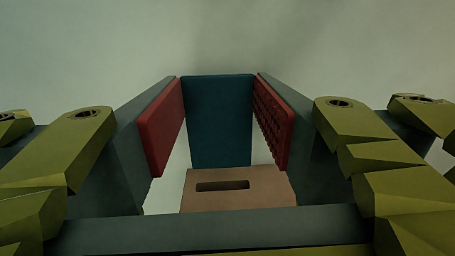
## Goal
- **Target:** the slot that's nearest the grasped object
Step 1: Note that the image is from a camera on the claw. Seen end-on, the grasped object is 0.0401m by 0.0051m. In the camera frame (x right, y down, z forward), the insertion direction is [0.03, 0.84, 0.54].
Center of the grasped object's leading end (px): (221, 166)
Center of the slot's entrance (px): (222, 185)
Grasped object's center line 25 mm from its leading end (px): (220, 135)
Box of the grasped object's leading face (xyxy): [192, 162, 251, 170]
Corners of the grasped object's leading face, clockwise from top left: (193, 165), (250, 162), (251, 167), (192, 170)
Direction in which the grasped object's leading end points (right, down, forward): [0.03, 0.89, 0.45]
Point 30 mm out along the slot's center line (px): (221, 158)
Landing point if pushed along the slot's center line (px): (223, 196)
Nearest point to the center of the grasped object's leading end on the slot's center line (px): (221, 156)

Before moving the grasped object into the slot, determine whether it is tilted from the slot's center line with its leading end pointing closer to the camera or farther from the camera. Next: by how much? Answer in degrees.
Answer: 5° closer

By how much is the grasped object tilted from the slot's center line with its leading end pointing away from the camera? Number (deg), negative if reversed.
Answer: -5

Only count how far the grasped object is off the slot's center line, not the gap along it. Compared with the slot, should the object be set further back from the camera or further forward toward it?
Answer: Further back

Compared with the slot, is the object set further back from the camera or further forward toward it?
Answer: Further forward

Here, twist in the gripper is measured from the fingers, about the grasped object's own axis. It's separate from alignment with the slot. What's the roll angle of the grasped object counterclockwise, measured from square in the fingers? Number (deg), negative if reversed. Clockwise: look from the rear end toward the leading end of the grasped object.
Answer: 0
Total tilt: 5°
